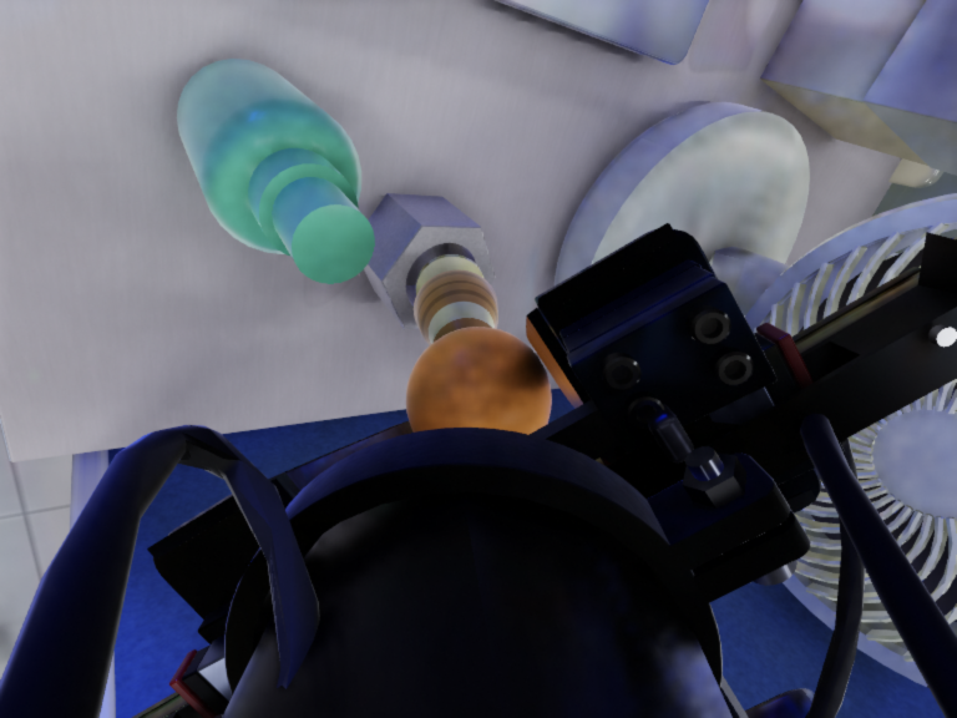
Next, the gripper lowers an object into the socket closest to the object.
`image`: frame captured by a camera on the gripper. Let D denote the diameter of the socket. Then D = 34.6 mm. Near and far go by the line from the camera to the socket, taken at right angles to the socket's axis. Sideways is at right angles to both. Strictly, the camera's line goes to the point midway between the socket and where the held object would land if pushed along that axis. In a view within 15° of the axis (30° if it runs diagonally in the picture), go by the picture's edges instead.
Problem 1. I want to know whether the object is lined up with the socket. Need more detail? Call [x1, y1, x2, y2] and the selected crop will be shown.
[280, 160, 640, 520]
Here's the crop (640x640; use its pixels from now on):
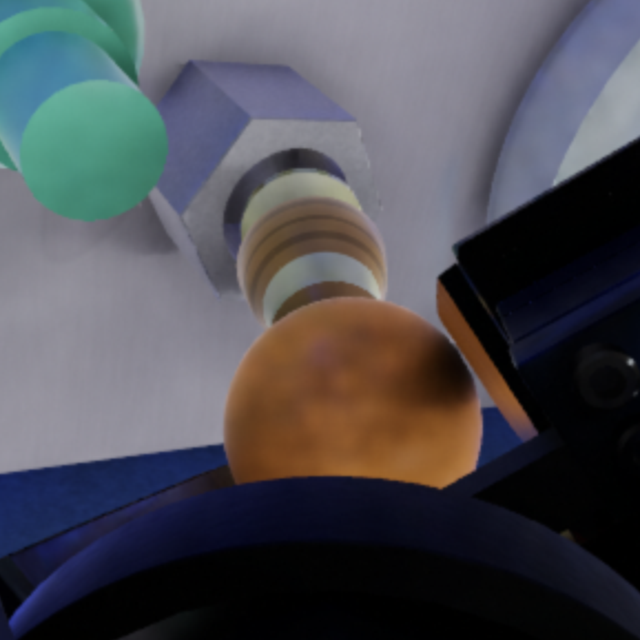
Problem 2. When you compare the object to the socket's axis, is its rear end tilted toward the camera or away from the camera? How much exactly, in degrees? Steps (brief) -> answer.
Leading end at [302, 226]
50 mm back along its center line: [328, 331]
If it were straight, that would be at [408, 334]
The difference has a component of 46.4 px toward the camera
At about 3.38 px/mm, that's 46.4 / 3.38 = 13.7 mm
Its rear end leans asin(13.7 / 50) = 16° that way, so its leading end points away from the camera
So: 16° toward
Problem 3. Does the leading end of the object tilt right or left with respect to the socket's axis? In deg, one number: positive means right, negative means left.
+13
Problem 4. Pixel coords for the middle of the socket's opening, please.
[287, 213]
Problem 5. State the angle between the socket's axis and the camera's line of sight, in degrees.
38
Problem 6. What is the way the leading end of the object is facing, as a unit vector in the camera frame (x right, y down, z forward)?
[-0.15, -0.53, 0.83]
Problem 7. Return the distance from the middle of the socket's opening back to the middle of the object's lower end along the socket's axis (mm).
7.1
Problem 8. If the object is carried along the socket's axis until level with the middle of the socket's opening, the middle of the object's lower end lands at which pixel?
[289, 213]
